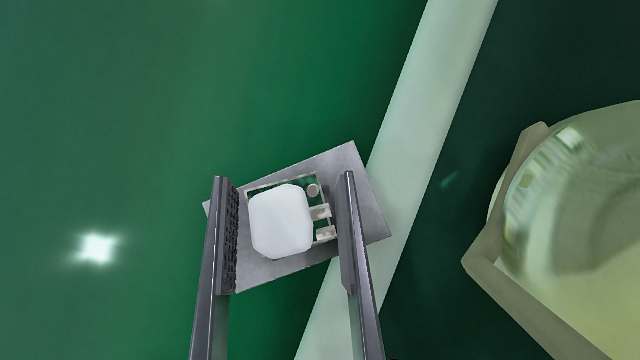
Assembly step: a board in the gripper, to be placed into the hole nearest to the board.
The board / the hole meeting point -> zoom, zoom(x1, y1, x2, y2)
zoom(200, 130, 390, 320)
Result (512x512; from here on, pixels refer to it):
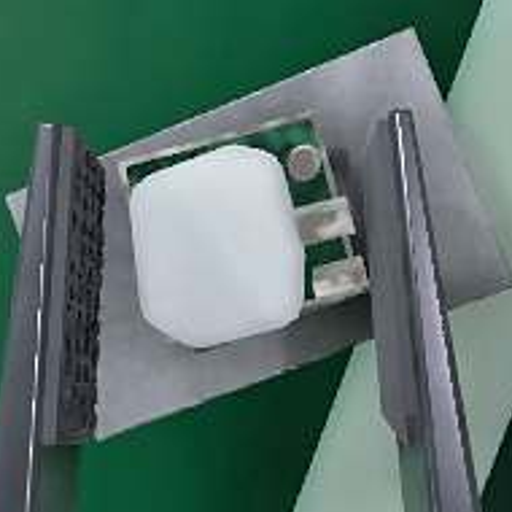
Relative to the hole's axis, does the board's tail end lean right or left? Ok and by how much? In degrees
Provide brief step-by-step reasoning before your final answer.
Leading end at x=244, y=225
20 mm back along its center line: x=232, y=245
If it were straight, that would be at x=220, y=239
The difference has a component of 12.4 px right
At about 5.58 px/mm, that's 12.4 / 5.58 = 2.2 mm
Its tail end leans asin(2.2 / 20) = 6° that way, so its leading end points left
Answer: 6 deg right
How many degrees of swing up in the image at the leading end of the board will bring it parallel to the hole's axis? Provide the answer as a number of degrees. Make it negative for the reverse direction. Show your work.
Leading end at x=244, y=225
20 mm back along its center line: x=232, y=245
If it were straight, that would be at x=220, y=239
The difference has a component of 5.9 px down in the image
At about 5.7 px/mm, that's 5.9 / 5.7 = 1.0 mm
Its tail end leans asin(1.0 / 20) = 3° that way, so its leading end points up in the image
Answer: -3
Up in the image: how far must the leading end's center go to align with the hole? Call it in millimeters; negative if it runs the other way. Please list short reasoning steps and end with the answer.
Leading end at x=244, y=225, hole at x=254, y=234
Gap along the axis ≈ 8.6 mm
Pushed straight in, it lands at x=253, y=220
Its miss has a component of 13.7 px up in the image
Scale that way ≈ 4.67 px/mm
Offset = 13.7 / 4.67 = 2.9 mm
Answer: -2.9
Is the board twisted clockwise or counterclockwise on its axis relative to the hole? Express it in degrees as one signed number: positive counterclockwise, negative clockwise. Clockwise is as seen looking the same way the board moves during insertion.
-7
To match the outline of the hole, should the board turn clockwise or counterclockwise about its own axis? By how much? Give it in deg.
7 deg counterclockwise
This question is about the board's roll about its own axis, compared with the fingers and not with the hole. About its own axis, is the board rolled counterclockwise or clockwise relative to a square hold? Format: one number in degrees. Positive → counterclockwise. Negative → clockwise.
13
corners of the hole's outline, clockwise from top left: x=129, y=185, x=315, y=109, x=385, y=284, x=195, y=356
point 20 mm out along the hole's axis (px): x=232, y=248
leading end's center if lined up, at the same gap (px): x=246, y=239
